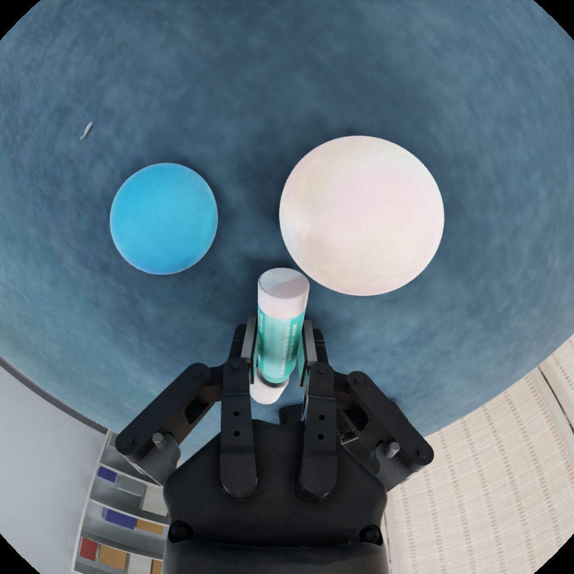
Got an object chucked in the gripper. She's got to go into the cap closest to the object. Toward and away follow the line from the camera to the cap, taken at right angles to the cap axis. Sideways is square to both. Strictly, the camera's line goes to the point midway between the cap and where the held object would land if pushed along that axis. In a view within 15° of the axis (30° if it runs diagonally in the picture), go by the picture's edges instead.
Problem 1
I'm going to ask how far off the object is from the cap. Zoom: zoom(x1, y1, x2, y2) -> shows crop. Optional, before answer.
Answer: zoom(230, 280, 350, 400)
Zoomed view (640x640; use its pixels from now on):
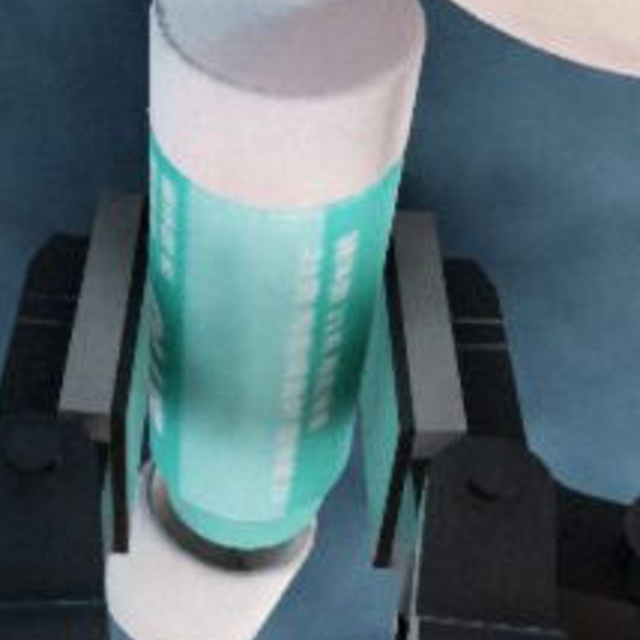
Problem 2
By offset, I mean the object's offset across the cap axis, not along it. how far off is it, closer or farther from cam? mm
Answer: closer, 2 mm
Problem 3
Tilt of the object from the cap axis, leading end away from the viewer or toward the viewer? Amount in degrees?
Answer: away, 8.4°
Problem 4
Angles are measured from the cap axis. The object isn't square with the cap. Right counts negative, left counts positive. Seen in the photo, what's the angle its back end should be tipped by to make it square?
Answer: -12.0°
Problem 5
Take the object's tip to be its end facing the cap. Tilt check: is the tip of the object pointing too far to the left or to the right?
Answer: right
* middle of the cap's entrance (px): (229, 503)
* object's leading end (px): (245, 481)
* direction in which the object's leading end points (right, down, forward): [-0.08, 0.78, 0.63]
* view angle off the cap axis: 38.1°
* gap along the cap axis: 9 mm
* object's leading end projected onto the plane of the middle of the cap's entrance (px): (227, 516)
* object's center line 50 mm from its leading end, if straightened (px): (380, 224)
